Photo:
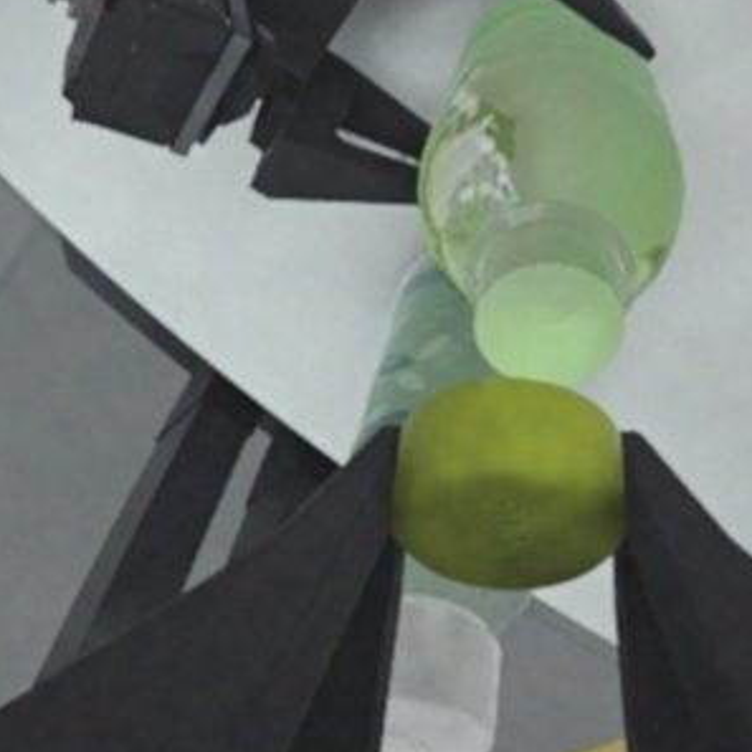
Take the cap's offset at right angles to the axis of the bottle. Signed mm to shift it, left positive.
-5.2 mm
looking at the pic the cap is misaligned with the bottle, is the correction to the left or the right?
to the right
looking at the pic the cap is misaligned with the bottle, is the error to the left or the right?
to the left
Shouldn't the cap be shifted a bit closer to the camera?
No
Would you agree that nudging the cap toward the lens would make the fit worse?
Yes
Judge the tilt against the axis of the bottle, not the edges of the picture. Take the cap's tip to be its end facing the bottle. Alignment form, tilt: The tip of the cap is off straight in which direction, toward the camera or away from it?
The tip is off straight by 7° toward the camera.
